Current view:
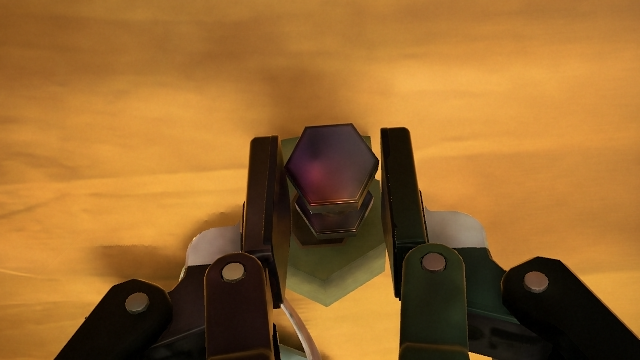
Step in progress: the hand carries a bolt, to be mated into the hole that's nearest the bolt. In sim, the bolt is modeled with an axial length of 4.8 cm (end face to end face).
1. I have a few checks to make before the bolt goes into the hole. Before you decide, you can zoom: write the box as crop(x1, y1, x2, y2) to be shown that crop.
crop(200, 30, 500, 330)
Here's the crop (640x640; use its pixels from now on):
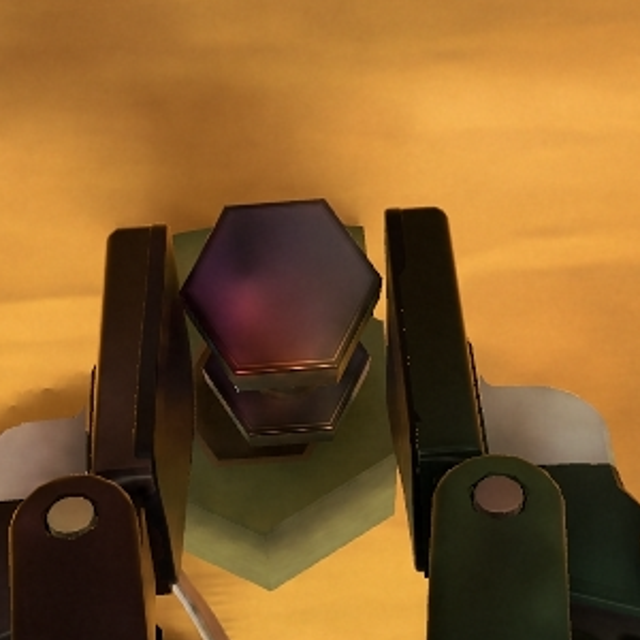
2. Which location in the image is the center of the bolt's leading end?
(287, 376)
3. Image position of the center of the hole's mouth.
(257, 393)
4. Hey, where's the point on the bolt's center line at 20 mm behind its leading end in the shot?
(285, 343)
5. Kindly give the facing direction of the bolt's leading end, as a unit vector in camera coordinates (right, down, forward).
[0.04, 0.25, 0.97]
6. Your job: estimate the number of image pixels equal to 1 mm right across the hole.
7.0
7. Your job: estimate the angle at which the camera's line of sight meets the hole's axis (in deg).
29.5 degrees
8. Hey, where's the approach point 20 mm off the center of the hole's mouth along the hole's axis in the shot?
(249, 318)
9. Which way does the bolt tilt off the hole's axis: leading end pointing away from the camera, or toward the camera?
Away
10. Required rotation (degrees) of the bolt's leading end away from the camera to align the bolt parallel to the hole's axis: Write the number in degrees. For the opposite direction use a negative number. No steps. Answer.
-17.6
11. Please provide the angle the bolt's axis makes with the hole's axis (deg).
17.6 degrees
